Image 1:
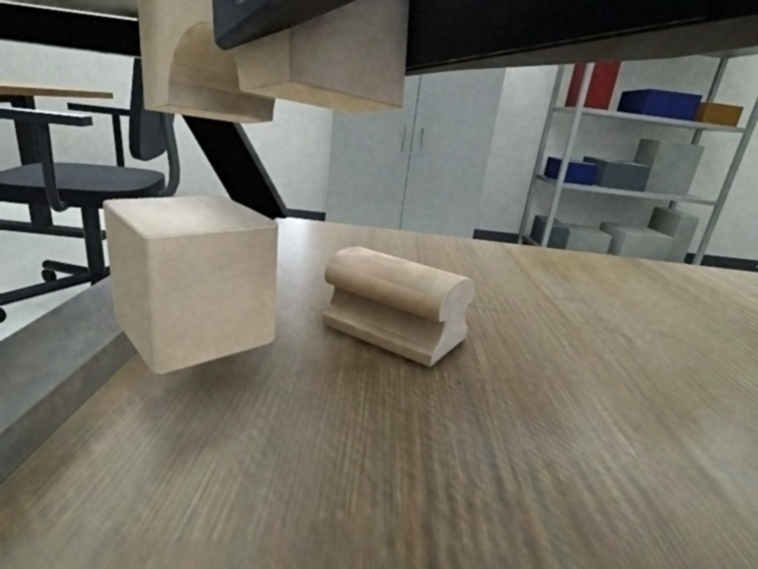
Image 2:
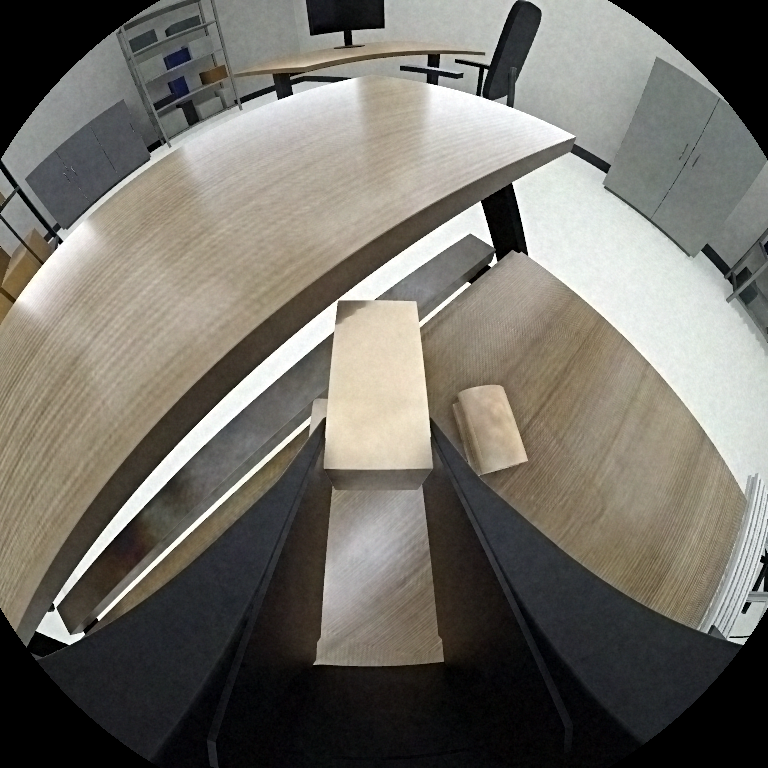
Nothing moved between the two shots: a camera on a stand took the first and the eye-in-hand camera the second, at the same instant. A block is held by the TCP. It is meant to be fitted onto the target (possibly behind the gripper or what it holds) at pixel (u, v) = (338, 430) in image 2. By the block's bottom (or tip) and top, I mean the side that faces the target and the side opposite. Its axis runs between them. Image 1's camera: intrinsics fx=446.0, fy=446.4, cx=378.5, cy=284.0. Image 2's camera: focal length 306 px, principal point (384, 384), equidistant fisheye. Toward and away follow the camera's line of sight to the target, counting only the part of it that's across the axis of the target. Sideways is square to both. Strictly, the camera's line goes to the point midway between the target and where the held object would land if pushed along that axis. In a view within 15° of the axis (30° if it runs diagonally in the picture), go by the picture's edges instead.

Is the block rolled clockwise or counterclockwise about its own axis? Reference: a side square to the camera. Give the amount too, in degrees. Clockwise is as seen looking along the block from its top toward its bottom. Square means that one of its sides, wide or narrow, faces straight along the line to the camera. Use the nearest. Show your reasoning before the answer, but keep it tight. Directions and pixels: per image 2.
Across its bottom, its midline runs from (338, 411) to (413, 411)
Square to the camera, that would run from (338, 410) to (413, 412)
So it's rolled about 2° counterclockwise
Answer: 2° counterclockwise

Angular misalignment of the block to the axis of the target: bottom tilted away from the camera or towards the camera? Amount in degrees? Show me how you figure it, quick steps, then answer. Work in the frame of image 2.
Bottom at (376, 411)
20 mm back along its center line: (377, 384)
If it were straight, that would be at (373, 393)
The difference has a component of 6.8 px away from the camera
At about 2.86 px/mm, that's 6.8 / 2.86 = 2.4 mm
Its top leans asin(2.4 / 20) = 7° that way, so its bottom points towards the camera
Answer: 7° towards

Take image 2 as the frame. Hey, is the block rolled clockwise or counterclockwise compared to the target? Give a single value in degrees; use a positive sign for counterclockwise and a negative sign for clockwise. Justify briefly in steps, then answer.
Across its bottom, its midline runs from (338, 411) to (413, 411)
Matched to the target, that would run from (338, 409) to (413, 413)
So it's rolled about 3° counterclockwise
Answer: 3

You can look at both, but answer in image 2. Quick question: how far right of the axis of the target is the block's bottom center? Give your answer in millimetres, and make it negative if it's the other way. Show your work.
Bottom at (376, 411), target at (338, 430)
Gap along the axis ≈ 22.3 mm
Pushed straight on, it lands at (378, 426)
Its miss has a component of 37.9 px right
Scale that way ≈ 2.19 px/mm
Offset = 37.9 / 2.19 = 17.3 mm
Answer: 17.3

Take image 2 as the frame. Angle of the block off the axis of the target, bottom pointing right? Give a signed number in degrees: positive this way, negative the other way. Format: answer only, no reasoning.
-6

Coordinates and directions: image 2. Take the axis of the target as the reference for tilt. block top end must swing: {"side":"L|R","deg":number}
{"side":"L","deg":6}
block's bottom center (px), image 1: (261, 109)
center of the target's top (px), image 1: (191, 211)
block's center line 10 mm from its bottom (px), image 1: (260, 62)
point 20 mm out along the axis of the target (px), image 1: (188, 114)
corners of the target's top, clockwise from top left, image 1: (98, 198), (222, 194), (286, 224), (144, 237)
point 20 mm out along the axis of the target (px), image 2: (331, 417)
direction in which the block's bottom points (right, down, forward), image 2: [-0.04, 0.52, 0.86]
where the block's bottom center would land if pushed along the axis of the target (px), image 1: (259, 204)
